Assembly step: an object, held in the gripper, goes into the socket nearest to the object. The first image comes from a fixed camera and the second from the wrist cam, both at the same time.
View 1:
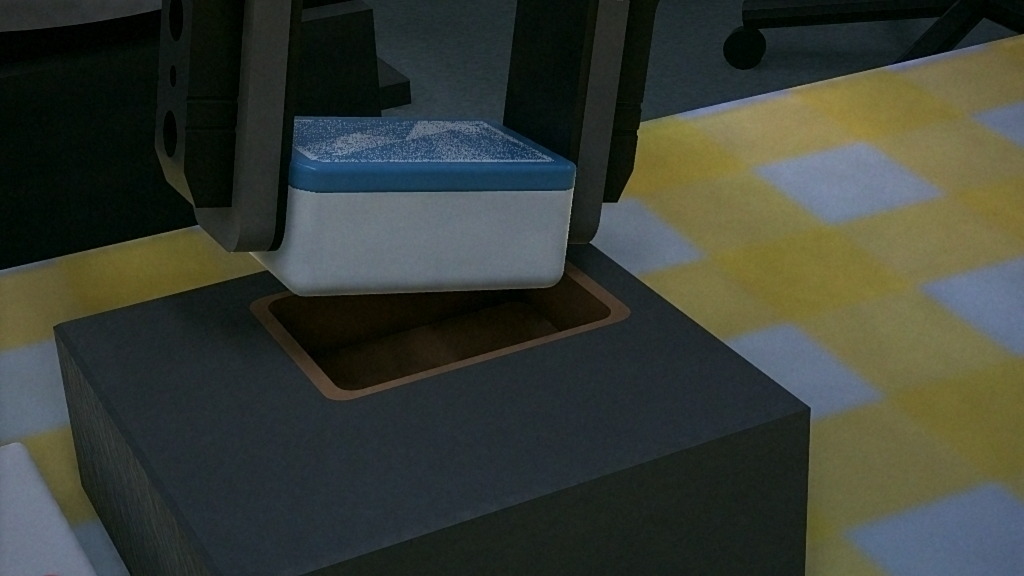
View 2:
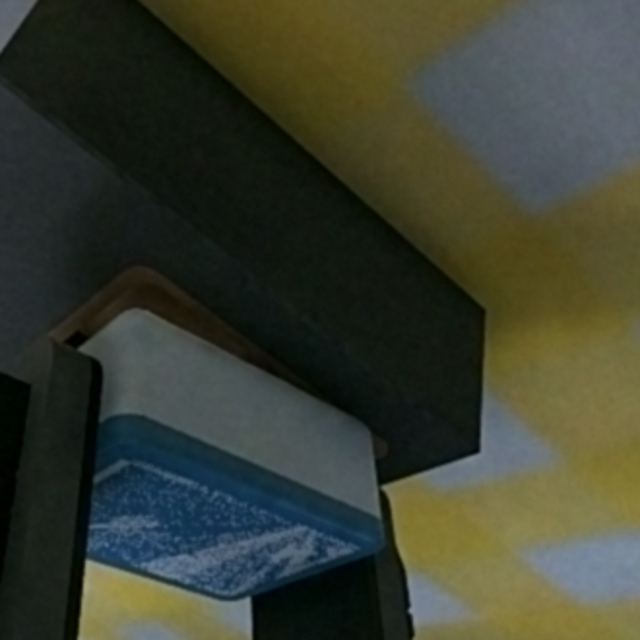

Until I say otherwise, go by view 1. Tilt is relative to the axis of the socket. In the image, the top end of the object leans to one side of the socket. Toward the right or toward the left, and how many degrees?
Toward the right, 10°

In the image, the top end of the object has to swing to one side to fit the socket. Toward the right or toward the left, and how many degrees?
Toward the left, 10°

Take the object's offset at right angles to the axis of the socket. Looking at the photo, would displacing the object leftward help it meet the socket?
No

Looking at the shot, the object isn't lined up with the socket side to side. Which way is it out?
Left

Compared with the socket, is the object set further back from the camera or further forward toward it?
Further back

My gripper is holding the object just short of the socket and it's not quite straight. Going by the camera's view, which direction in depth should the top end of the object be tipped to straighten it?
Toward the camera
